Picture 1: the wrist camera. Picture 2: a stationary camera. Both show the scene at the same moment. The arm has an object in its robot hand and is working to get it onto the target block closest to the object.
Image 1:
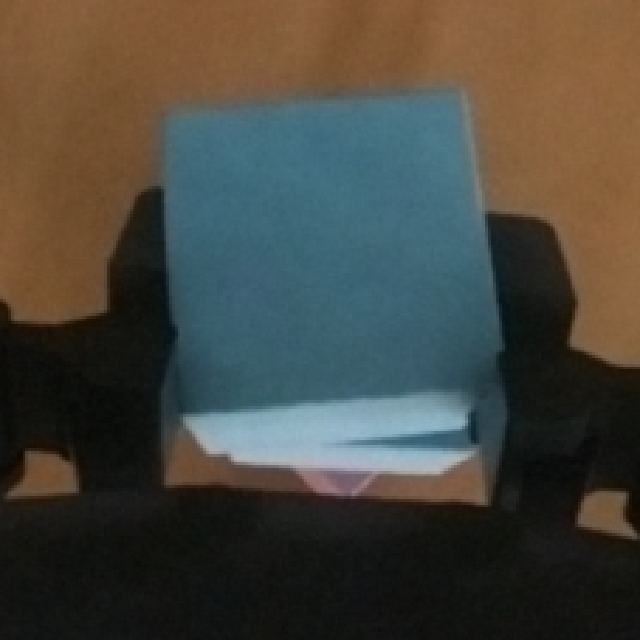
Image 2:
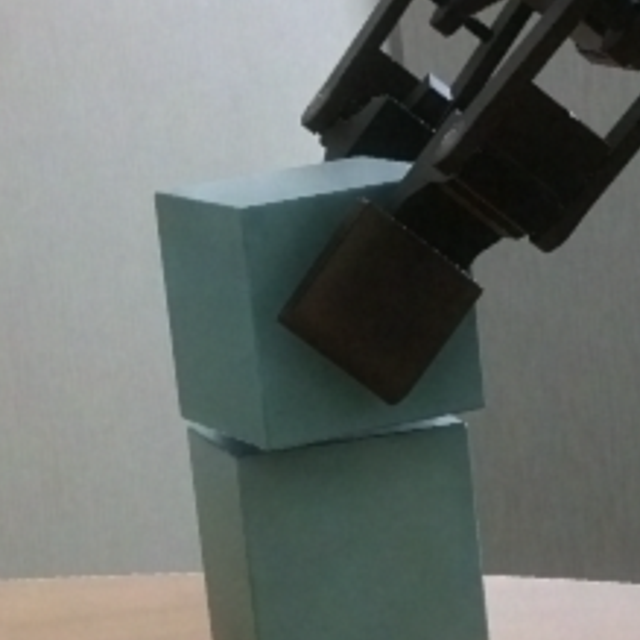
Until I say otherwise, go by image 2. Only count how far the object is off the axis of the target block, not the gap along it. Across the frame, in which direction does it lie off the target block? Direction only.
right

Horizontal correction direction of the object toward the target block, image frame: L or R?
L

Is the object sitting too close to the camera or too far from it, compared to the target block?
Too close

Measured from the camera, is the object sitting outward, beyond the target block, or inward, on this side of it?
Inward

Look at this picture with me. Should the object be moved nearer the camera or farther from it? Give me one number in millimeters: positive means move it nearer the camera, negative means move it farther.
-4.2 mm

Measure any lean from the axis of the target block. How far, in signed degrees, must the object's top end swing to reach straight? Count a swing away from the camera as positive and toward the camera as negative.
+2°

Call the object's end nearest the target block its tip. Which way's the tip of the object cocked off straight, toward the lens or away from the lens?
Away
